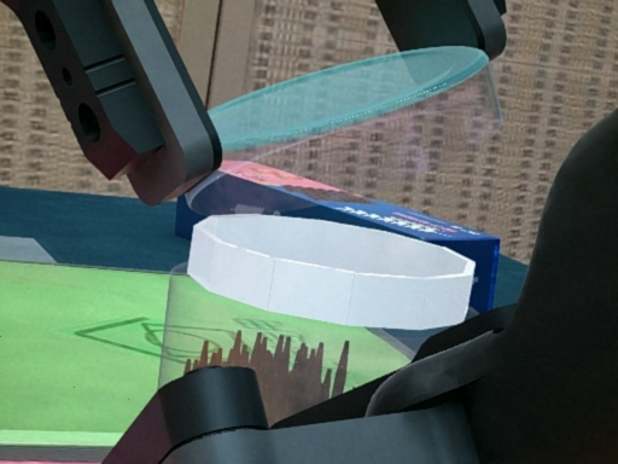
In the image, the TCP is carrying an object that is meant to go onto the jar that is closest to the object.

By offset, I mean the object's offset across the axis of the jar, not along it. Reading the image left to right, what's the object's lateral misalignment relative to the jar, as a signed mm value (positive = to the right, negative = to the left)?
-0.7 mm

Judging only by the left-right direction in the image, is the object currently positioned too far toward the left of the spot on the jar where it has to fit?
Yes

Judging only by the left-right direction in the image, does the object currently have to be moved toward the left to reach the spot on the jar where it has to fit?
No

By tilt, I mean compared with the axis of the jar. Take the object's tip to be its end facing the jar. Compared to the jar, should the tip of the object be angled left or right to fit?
Left.

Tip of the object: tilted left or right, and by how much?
Right by 23°

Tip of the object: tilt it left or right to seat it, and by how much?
Left by 23°

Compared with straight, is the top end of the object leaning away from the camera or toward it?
Toward

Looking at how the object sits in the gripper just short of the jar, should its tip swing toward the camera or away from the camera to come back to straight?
Its tip should swing 7° toward the camera.

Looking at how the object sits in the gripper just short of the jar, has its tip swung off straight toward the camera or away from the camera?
Its tip has swung 7° away from the camera.
